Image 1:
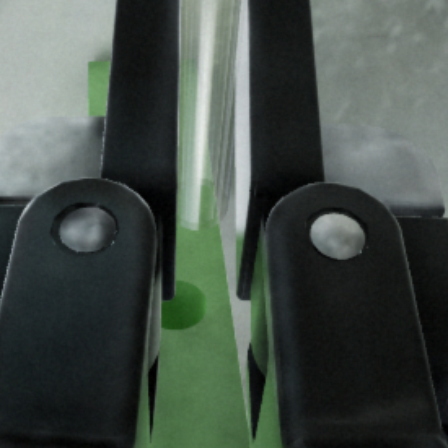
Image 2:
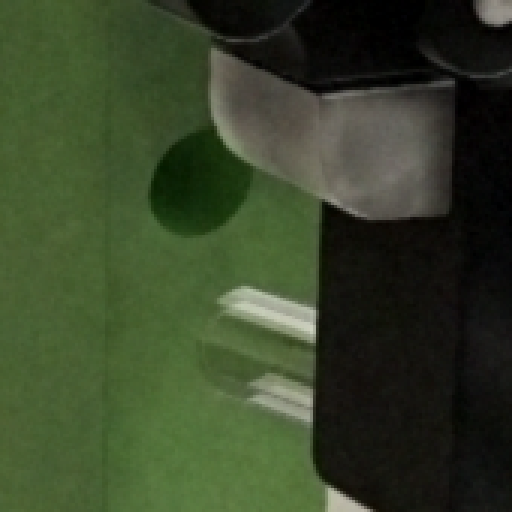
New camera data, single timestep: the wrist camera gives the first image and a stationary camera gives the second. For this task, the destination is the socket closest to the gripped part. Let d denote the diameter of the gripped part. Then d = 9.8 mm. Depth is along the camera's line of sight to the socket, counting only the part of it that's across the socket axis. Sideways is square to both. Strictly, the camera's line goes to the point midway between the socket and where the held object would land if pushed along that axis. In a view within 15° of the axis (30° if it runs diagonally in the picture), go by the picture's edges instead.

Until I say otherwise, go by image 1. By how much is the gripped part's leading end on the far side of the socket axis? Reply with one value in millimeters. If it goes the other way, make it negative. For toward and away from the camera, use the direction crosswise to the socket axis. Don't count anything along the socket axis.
8.0
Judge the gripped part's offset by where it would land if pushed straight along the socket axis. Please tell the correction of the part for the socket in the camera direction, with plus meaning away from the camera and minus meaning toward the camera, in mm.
-8.0 mm
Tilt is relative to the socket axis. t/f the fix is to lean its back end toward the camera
false
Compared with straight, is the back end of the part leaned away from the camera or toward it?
Toward the camera
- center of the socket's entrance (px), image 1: x=175, y=304
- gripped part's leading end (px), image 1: x=197, y=204
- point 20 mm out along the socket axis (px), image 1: x=176, y=217
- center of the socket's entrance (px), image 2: x=201, y=182
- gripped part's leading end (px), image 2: x=245, y=342
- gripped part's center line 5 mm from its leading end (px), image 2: x=273, y=352
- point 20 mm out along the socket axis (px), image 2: x=314, y=276
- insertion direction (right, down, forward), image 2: [-0.49, -0.47, 0.74]
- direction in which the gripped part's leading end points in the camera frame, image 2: [-0.49, -0.22, 0.84]
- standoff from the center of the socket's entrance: 15.2 mm
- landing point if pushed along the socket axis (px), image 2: x=161, y=269
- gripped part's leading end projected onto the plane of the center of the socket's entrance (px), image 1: x=195, y=268
